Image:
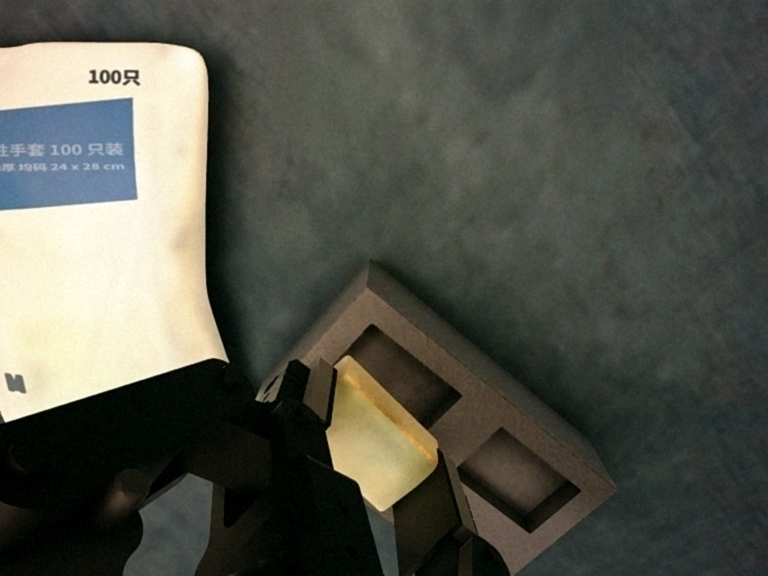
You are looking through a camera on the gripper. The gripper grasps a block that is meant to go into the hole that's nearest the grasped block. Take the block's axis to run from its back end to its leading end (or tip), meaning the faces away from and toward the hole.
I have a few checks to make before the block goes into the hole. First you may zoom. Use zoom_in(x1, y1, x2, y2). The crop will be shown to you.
zoom_in(190, 270, 480, 560)
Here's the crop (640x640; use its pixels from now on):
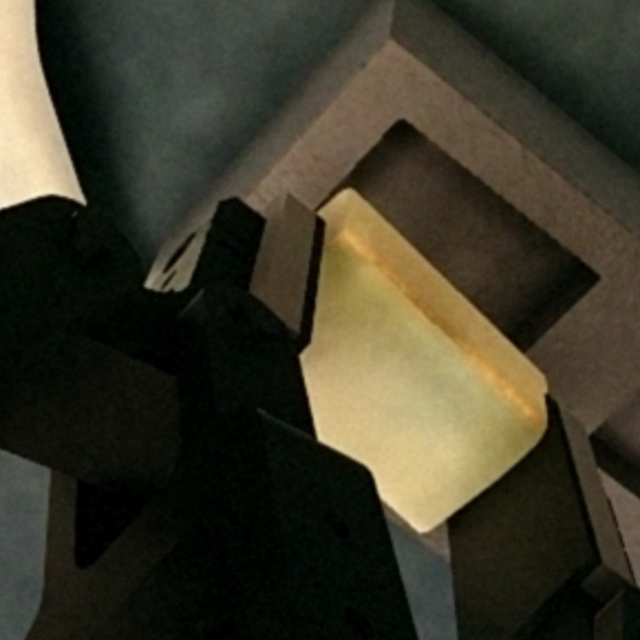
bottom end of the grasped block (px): (388, 329)
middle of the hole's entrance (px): (447, 256)
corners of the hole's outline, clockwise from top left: (401, 116), (602, 277), (490, 386), (290, 235)
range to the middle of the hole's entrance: 19.7 cm
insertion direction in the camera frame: [0.02, -0.32, 0.95]
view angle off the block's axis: 31°
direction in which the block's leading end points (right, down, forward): [0.02, -0.30, 0.95]
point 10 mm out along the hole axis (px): (447, 288)
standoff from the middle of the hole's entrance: 22.5 mm
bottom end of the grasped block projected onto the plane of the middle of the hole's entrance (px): (394, 253)
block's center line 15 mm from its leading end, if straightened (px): (382, 390)

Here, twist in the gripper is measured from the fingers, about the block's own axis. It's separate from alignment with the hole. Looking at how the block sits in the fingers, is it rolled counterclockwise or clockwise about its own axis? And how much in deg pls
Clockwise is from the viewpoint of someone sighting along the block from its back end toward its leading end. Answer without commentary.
clockwise, 6°

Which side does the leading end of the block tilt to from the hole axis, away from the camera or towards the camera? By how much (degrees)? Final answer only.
away, 1°

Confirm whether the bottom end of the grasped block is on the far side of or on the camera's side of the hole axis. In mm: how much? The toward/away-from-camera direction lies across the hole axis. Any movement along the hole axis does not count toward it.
camera's side, 0.1 mm

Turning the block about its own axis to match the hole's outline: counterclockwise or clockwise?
counterclockwise

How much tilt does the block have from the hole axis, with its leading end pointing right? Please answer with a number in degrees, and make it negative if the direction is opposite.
0
